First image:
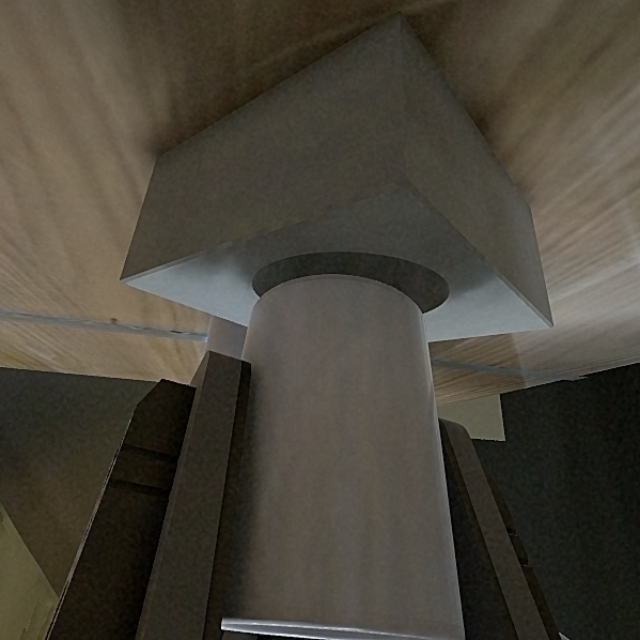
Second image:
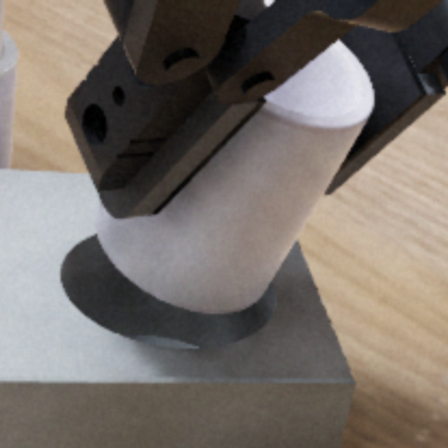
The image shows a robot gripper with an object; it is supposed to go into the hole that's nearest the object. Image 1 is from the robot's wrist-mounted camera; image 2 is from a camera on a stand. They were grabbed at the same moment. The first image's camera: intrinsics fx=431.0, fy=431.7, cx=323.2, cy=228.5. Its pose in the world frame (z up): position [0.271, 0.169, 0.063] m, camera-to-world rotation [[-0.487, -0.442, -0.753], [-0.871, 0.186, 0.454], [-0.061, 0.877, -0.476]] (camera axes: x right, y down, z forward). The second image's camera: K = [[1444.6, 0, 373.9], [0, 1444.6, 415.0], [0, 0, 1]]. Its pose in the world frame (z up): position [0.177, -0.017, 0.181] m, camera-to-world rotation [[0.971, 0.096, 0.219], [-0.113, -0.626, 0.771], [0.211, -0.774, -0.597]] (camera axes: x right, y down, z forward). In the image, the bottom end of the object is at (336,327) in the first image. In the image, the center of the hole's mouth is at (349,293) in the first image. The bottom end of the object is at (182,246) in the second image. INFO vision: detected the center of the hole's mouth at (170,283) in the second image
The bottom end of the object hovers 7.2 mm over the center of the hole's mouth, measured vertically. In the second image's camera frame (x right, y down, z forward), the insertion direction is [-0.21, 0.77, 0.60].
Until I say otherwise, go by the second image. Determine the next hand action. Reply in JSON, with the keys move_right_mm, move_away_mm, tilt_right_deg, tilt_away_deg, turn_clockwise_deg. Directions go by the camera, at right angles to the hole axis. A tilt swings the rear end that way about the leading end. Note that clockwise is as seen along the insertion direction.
{"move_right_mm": -1.2, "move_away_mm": -1.8, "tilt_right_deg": -15, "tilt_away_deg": 7, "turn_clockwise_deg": 0}
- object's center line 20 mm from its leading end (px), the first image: (332,434)
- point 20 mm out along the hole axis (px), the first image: (345,398)
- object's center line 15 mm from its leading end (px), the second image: (214,186)
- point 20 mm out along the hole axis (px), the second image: (184,189)
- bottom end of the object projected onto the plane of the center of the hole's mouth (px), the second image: (177,279)
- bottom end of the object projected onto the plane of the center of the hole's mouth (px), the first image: (338,292)

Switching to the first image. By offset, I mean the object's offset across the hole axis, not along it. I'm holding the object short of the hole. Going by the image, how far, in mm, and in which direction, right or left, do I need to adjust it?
2.2 mm, right

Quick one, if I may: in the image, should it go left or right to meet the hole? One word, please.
right
